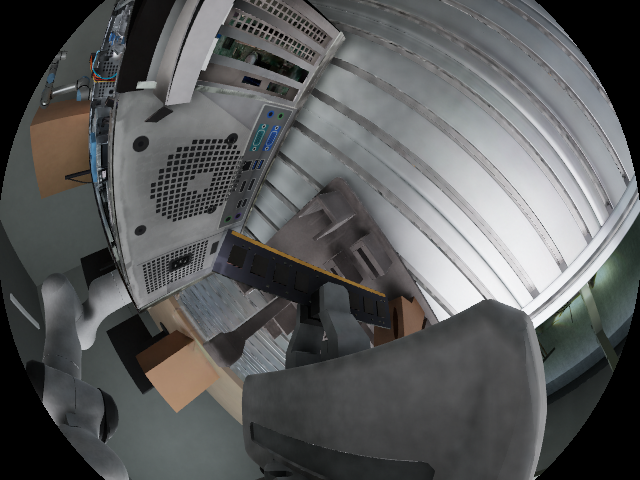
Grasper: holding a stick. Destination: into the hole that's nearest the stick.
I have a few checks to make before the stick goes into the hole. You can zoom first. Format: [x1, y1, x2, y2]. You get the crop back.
[280, 210, 450, 380]
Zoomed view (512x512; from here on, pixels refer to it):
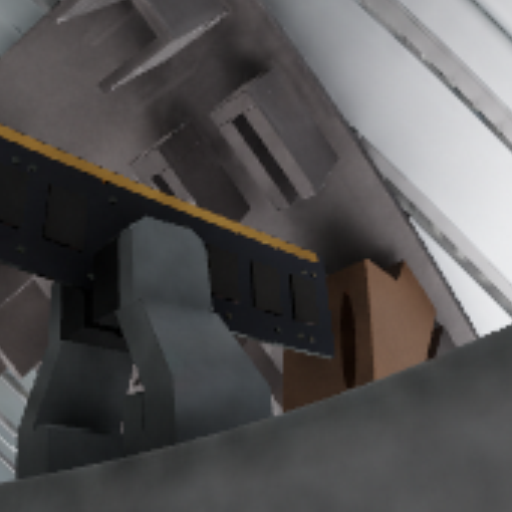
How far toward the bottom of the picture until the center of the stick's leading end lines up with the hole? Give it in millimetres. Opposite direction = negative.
4.4
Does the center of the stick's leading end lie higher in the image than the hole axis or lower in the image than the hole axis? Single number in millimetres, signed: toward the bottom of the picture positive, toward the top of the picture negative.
-4.4
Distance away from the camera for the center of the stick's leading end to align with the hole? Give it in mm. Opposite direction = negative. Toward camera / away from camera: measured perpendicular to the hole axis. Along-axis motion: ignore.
0.8
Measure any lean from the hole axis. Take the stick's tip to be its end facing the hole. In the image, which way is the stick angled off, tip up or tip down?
Tip up
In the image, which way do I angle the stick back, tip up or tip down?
Tip down
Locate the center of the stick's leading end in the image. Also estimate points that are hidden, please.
(327, 306)
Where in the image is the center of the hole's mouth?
(348, 337)
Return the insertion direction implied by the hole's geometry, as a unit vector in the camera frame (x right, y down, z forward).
[0.75, 0.55, 0.36]
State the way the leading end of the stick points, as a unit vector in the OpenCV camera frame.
[0.84, 0.39, 0.38]
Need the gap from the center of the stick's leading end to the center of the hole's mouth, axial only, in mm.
15.4 mm
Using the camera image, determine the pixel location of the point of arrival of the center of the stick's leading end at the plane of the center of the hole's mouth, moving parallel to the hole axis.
(358, 325)
